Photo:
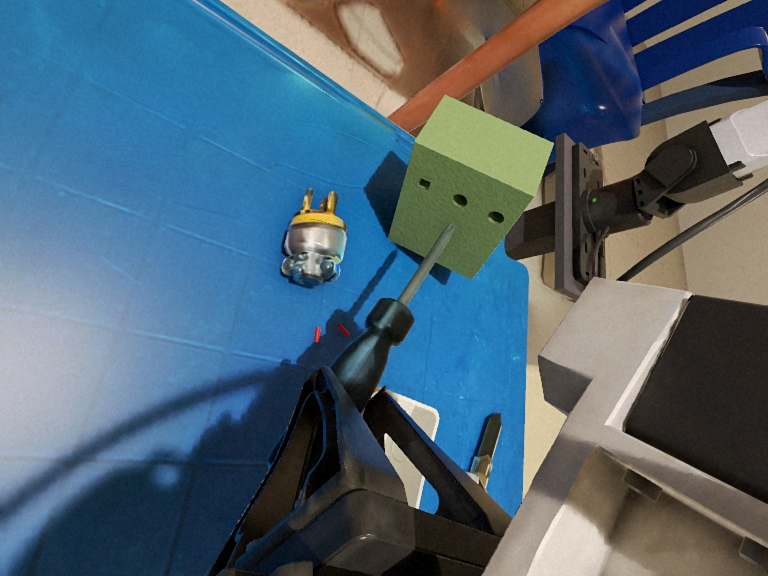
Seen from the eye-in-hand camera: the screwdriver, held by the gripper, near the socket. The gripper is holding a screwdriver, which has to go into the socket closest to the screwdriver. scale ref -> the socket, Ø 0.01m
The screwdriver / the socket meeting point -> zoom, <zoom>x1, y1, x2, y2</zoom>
<zoom>390, 150, 490, 250</zoom>
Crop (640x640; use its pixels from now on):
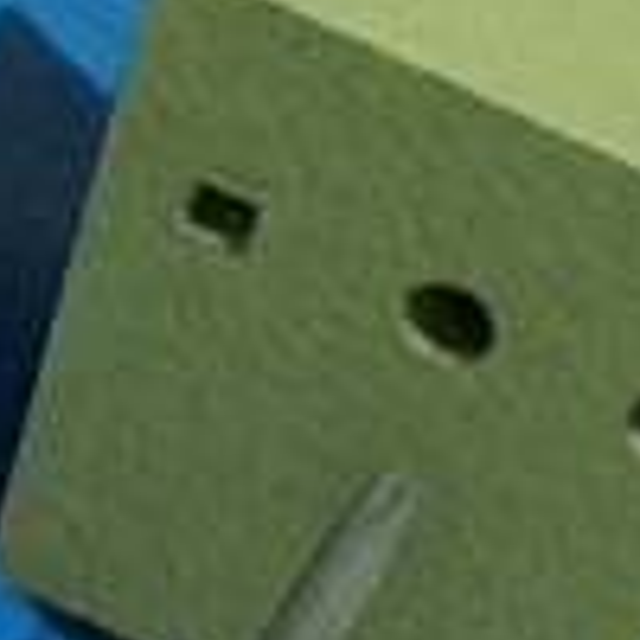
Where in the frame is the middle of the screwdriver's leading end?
[408, 470]
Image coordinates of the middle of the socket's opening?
[445, 324]
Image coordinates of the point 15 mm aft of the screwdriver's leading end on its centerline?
[339, 576]
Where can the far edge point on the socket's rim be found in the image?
[429, 358]
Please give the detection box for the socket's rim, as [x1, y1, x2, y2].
[395, 283, 495, 365]
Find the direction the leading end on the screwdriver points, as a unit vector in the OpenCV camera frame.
[0.50, -0.72, 0.48]
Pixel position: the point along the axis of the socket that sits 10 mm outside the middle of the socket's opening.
[410, 395]
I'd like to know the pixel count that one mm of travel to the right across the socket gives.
10.5
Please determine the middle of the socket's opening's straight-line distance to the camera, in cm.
24.0 cm
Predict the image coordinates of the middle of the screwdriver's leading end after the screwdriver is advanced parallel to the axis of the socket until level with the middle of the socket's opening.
[465, 353]
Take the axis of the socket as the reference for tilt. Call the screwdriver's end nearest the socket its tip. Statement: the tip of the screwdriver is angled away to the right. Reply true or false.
true
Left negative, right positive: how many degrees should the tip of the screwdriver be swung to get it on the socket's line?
-5°
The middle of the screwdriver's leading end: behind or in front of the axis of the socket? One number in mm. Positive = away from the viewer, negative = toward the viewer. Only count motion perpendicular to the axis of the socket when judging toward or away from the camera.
2
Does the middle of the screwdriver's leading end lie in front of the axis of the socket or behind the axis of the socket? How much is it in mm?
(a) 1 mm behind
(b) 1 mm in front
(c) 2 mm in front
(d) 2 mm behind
d
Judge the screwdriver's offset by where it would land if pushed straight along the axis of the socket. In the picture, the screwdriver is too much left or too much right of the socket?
Too much right
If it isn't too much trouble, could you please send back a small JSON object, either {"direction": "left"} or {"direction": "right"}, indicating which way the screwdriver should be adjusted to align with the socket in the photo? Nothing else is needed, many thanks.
{"direction": "left"}
